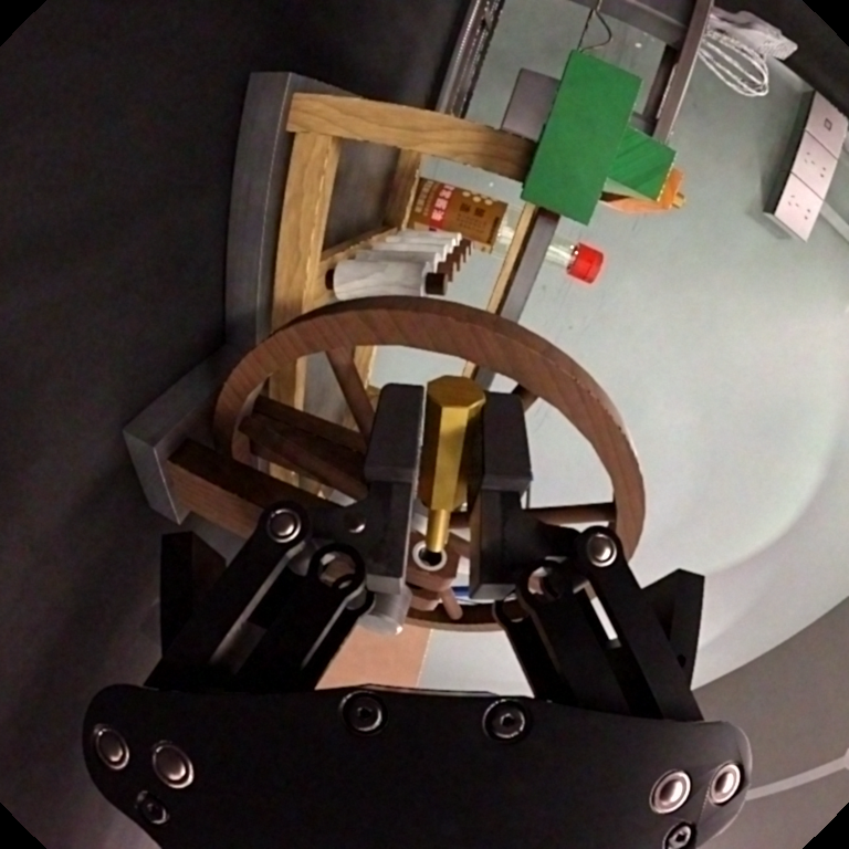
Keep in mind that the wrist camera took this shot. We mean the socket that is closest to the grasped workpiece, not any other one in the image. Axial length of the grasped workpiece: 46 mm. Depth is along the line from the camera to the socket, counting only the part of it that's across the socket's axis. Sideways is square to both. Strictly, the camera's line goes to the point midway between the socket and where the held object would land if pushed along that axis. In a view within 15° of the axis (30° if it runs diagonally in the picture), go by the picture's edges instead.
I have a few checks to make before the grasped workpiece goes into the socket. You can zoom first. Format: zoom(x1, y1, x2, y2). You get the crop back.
zoom(390, 470, 530, 610)
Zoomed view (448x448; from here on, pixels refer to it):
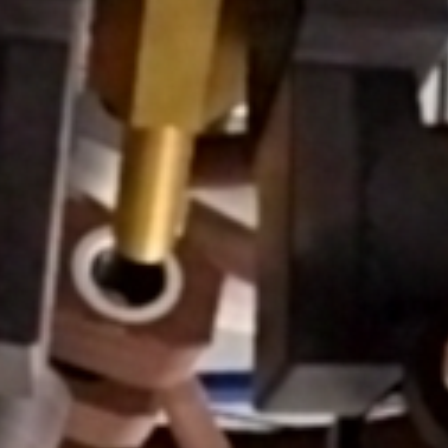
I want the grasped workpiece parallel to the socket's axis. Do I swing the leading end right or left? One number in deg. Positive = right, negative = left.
-9
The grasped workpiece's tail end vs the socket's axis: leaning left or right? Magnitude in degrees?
Left, 9°
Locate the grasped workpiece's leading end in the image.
[142, 240]
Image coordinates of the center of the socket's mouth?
[126, 273]
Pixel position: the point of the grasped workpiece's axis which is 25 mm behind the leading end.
[174, 21]
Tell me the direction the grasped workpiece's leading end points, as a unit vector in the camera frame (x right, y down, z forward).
[-0.06, 0.78, 0.62]
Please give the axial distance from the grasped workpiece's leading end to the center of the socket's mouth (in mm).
5 mm
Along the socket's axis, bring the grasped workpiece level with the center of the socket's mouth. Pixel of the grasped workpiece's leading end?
[126, 273]
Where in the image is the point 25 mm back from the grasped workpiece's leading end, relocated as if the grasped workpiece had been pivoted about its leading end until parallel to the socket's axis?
[239, 33]
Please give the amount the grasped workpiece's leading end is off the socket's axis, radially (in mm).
0 mm
